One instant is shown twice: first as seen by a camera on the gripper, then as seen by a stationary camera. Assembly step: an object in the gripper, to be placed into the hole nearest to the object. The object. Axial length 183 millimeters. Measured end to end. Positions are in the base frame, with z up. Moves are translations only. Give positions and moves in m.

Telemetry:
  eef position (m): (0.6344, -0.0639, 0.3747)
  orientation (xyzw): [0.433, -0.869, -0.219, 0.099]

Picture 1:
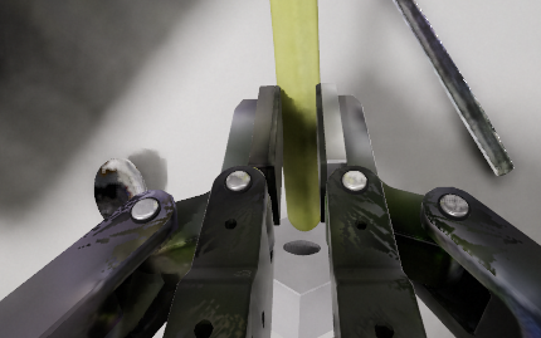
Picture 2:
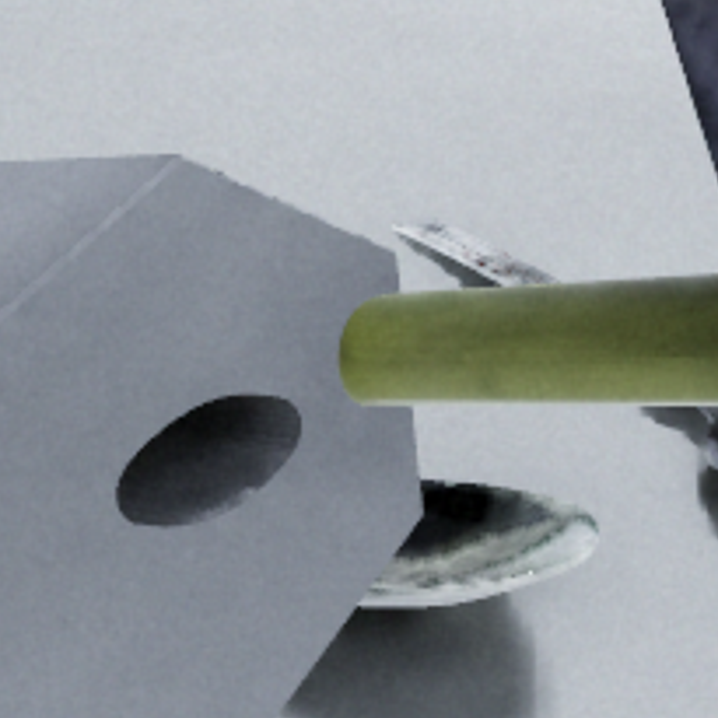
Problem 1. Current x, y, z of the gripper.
(0.6344, -0.0639, 0.3747)
